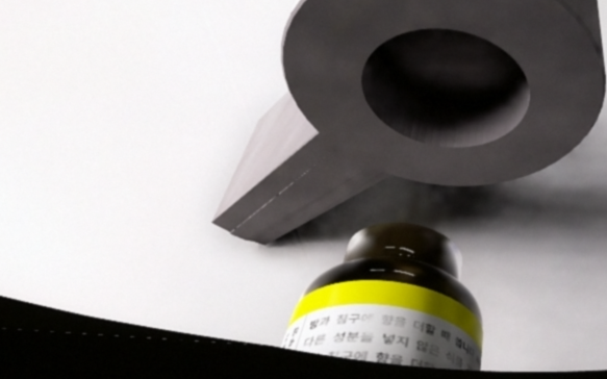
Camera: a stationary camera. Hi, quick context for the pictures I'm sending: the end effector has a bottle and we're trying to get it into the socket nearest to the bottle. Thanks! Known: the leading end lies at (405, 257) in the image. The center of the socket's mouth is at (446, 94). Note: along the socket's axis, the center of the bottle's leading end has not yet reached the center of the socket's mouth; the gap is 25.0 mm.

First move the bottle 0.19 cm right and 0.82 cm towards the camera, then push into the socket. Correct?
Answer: No. Swing the bottle's rear end 5° away from the camera, pivoting on its leading end. Then make that move, and push it straight in.

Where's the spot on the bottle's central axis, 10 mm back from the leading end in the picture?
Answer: (391, 324)

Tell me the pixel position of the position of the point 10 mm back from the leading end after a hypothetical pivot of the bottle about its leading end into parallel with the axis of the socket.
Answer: (392, 327)
